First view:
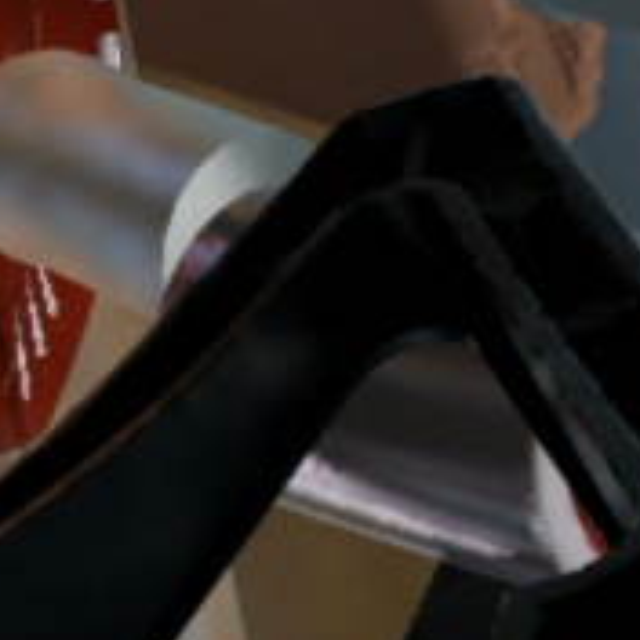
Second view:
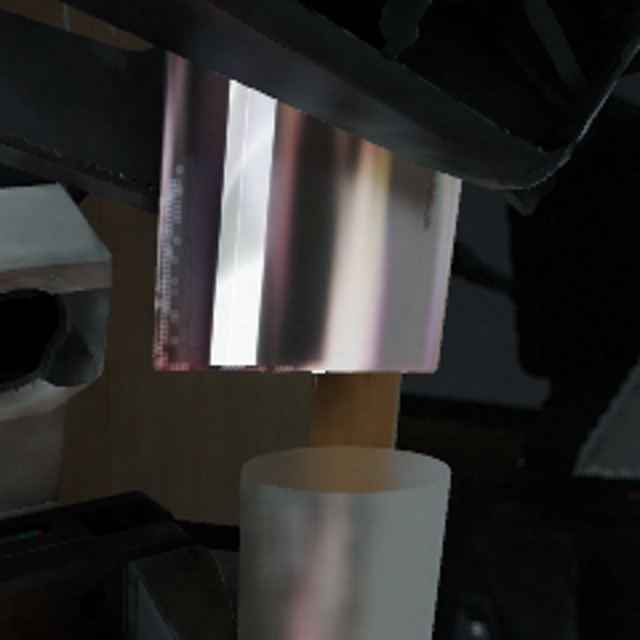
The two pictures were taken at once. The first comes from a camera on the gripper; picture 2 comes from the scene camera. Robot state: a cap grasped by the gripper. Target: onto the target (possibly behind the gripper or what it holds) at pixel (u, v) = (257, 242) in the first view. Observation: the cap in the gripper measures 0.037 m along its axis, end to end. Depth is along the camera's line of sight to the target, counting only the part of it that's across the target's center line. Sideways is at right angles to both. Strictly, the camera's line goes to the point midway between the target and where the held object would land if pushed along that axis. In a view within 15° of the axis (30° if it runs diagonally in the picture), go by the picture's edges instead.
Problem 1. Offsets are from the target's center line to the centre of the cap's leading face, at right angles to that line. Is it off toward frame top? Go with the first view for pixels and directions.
No
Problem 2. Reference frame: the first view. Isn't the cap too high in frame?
No
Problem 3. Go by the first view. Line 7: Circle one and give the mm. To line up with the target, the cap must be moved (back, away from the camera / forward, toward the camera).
Back, away from the camera, 2.5 mm
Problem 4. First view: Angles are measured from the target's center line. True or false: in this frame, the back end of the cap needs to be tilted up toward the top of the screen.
False
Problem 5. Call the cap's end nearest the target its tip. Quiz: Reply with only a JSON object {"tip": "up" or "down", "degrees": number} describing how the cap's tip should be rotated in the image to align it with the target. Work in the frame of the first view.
{"tip": "up", "degrees": 8}
